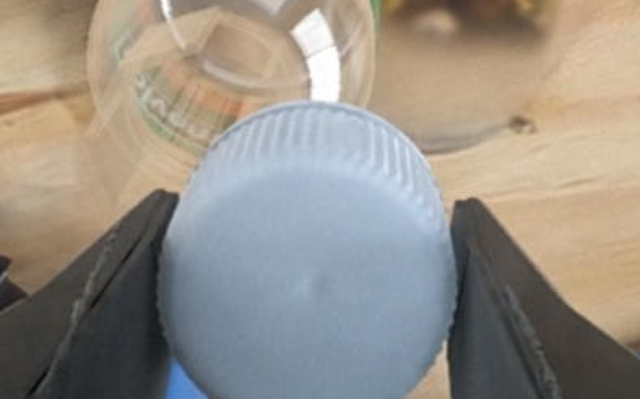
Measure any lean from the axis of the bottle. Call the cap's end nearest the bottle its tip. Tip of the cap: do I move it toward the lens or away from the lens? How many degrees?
Toward the lens, 5°

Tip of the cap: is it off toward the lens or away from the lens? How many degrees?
Away from the lens, 5°

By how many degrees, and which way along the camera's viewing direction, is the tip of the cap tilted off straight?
5° away from the camera

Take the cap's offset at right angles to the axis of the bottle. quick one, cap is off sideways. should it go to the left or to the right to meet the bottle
to the left

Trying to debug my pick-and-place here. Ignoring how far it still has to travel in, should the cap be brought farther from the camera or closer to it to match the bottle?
Closer
